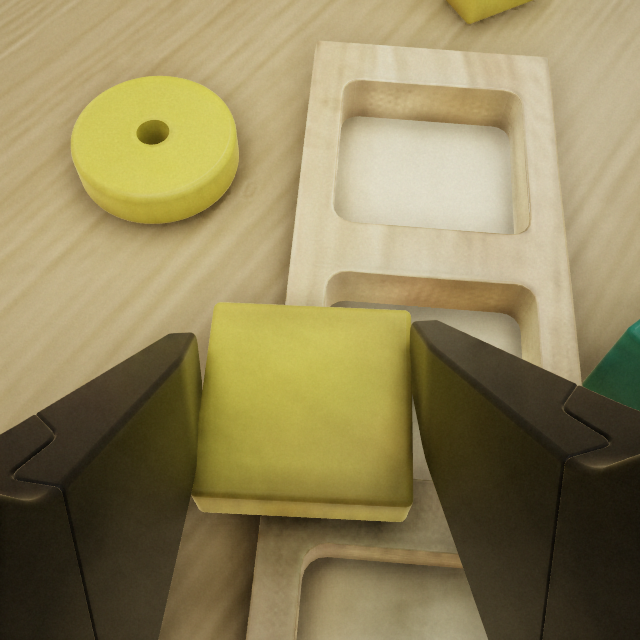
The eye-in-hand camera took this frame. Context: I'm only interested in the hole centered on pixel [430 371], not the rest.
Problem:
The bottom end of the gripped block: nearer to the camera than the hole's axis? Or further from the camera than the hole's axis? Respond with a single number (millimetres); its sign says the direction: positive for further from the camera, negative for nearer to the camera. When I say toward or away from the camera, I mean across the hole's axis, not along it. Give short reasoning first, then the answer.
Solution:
Leading end at (307, 420), hole at (430, 371)
Gap along the axis ≈ 5.8 mm
Pushed straight in, it lands at (307, 432)
Its miss has a component of 86.4 px nearer to the camera
Scale that way ≈ 5.35 px/mm
Offset = 86.4 / 5.35 = 16.1 mm
So: -16.1
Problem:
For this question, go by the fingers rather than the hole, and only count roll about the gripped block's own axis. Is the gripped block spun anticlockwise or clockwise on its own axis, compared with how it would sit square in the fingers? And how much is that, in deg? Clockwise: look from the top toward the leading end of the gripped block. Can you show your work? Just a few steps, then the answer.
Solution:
Across its leading end, its midline runs from (210, 416) to (405, 425)
Square in the fingers, that would run from (209, 426) to (404, 415)
So it's rolled about 6° clockwise
So: clockwise, 6°
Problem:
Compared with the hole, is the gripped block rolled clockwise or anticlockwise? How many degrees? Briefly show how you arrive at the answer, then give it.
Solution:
Across its leading end, its midline runs from (210, 416) to (405, 425)
Matched to the hole, that would run from (210, 413) to (405, 428)
So it's rolled about 2° anticlockwise
So: anticlockwise, 2°
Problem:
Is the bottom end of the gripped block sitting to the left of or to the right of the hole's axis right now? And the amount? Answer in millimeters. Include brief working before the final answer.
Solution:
Leading end at (307, 420), hole at (430, 371)
Gap along the axis ≈ 5.8 mm
Pushed straight in, it lands at (307, 432)
Its miss has a component of 107.8 px to the left
Scale that way ≈ 5.79 px/mm
Offset = 107.8 / 5.79 = 18.6 mm
So: left, 18.6 mm
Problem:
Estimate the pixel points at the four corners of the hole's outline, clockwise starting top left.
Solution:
(327, 268), (536, 284), (550, 490), (308, 470)
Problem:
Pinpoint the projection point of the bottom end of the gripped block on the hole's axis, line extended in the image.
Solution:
(435, 357)
